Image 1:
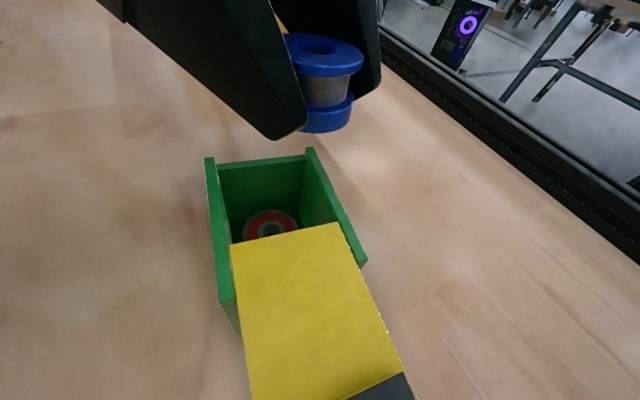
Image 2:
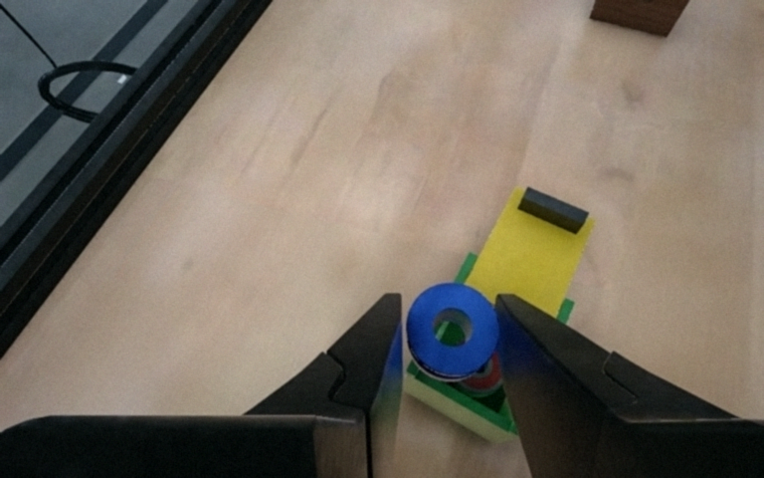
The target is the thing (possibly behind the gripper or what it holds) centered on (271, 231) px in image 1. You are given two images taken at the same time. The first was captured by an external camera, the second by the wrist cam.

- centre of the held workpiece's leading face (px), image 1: (309, 111)
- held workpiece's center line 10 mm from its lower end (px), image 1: (313, 68)
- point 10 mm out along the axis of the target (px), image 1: (272, 215)
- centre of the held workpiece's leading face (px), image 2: (447, 338)
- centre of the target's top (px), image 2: (478, 363)
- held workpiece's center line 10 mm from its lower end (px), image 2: (451, 330)
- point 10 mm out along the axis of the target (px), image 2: (483, 356)
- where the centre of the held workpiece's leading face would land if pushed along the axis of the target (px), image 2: (435, 370)
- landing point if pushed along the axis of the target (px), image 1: (295, 206)
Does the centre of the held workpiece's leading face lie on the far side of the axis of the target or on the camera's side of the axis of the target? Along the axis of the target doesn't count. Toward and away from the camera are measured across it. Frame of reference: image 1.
far side
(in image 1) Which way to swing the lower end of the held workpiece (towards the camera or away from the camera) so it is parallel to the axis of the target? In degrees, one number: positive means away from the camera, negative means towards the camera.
4
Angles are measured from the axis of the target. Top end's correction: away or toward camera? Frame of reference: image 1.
toward
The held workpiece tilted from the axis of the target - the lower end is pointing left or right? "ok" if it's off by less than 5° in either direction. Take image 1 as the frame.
ok
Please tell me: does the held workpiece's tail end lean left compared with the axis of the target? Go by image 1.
yes
